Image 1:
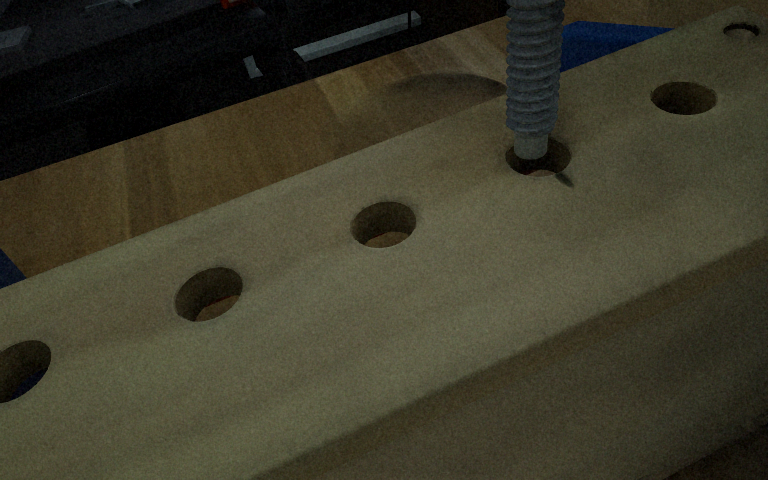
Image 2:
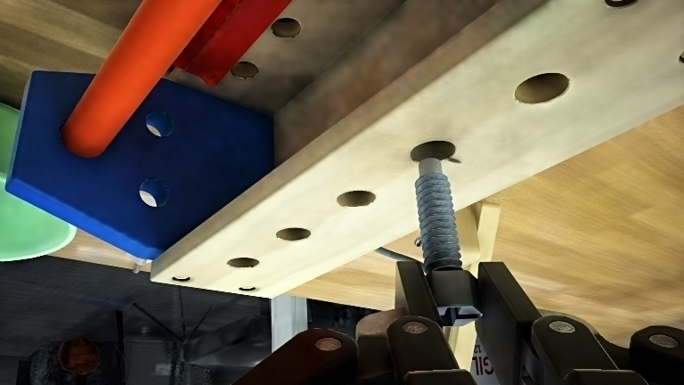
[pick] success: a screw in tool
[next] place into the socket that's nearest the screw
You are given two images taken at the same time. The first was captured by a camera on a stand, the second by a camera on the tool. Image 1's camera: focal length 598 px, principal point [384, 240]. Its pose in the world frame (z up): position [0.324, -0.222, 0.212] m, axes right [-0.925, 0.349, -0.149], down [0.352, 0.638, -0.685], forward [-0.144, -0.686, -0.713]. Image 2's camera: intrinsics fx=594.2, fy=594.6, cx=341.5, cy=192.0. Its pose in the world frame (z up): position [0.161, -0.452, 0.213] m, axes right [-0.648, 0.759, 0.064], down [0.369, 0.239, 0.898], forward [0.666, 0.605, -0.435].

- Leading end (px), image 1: [530, 151]
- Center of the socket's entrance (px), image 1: [538, 155]
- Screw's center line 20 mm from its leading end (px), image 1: [533, 69]
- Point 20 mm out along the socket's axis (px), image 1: [541, 80]
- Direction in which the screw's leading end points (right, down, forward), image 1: [0.13, 0.75, 0.64]
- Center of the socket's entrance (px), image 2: [433, 152]
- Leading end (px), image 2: [429, 163]
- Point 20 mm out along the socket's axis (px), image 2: [441, 209]
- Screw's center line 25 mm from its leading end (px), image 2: [438, 232]
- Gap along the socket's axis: 3 mm
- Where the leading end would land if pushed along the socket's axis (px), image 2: [428, 156]
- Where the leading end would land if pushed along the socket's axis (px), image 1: [530, 160]
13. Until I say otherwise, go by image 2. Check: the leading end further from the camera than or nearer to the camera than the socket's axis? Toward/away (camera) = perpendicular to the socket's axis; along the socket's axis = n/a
Further
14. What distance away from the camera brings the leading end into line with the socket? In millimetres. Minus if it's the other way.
-2
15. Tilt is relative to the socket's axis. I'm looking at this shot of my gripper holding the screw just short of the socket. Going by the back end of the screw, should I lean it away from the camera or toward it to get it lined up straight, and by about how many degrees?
Away from the camera, 6°
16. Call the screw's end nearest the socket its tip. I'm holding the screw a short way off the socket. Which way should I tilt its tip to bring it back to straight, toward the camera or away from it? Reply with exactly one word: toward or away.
toward
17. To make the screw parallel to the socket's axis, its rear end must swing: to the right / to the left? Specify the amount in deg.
Right, 1°
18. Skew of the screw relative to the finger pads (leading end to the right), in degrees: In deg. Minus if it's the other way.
-1
